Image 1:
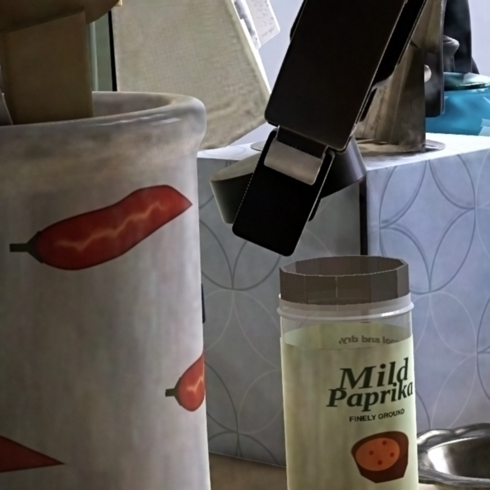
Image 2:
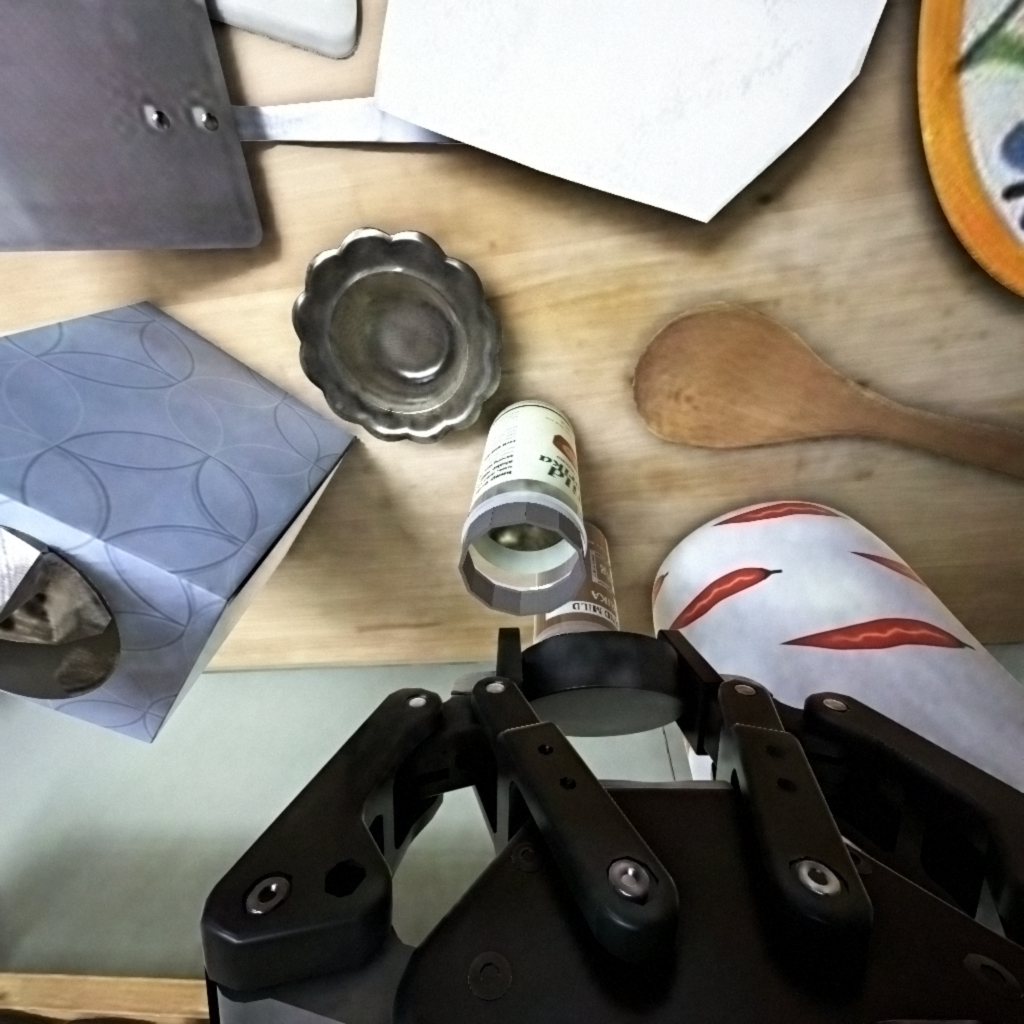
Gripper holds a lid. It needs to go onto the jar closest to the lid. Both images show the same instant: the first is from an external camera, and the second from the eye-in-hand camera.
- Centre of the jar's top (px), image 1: [343, 265]
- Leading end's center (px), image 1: [295, 196]
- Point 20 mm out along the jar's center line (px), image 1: [341, 208]
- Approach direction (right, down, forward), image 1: [0.05, 0.99, 0.15]
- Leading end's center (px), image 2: [593, 665]
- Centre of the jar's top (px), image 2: [522, 571]
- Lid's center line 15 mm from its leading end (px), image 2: [599, 714]
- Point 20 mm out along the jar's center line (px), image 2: [519, 613]
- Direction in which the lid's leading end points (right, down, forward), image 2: [0.00, -0.78, 0.63]
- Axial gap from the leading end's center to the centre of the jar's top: 28 mm
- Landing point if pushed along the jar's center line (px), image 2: [587, 601]
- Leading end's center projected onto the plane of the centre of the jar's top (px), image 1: [298, 278]
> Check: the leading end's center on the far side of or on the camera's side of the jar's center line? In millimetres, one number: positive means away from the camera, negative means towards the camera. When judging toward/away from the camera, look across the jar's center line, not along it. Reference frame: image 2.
15
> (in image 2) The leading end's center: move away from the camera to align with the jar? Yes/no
No
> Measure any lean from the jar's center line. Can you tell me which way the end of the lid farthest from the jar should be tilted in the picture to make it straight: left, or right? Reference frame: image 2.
Left
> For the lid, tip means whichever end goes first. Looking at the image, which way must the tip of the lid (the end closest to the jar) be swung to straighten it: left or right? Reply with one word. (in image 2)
right
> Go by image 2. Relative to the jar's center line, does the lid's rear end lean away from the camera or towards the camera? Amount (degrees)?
Away, 16.7 degrees
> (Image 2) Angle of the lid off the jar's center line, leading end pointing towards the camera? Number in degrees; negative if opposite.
16.7
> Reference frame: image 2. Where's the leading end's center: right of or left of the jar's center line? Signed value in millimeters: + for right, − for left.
23
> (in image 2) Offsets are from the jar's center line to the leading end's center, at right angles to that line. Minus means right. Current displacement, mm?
-23 mm
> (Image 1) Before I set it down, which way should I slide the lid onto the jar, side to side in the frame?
Right
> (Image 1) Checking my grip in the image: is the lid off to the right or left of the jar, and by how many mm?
Left, 16 mm
